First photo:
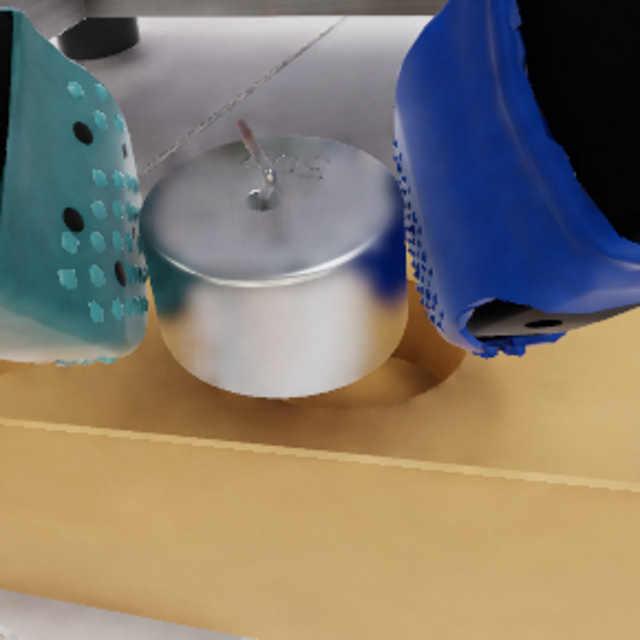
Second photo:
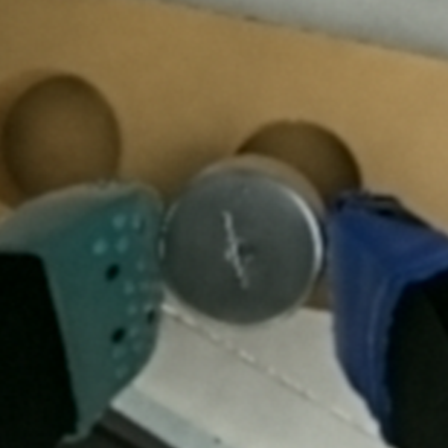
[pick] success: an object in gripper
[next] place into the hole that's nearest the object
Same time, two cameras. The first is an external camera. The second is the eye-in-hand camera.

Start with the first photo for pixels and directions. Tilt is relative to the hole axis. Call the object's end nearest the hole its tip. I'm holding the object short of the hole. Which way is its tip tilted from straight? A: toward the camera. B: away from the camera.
B

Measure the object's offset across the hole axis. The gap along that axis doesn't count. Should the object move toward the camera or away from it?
away

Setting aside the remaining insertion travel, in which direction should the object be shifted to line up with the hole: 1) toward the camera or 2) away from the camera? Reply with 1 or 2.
2

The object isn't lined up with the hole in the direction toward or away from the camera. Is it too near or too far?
Too near

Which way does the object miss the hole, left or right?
left

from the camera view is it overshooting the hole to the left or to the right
to the left
